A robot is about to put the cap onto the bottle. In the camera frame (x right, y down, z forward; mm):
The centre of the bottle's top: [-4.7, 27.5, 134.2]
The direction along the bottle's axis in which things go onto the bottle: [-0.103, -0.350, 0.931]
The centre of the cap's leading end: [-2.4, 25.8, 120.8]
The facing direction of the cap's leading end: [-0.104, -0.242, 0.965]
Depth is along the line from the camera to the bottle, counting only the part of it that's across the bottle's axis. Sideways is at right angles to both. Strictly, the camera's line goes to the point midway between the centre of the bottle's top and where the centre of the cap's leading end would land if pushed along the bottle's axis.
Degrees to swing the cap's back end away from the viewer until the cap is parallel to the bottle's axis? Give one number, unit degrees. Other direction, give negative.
6
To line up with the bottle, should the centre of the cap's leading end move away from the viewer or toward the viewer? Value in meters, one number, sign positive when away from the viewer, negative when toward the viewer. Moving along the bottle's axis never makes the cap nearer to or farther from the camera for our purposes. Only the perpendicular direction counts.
0.006
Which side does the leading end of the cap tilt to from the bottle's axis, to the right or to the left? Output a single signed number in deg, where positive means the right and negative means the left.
-1
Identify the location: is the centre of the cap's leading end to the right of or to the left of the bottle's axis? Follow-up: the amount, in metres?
0.002 m right
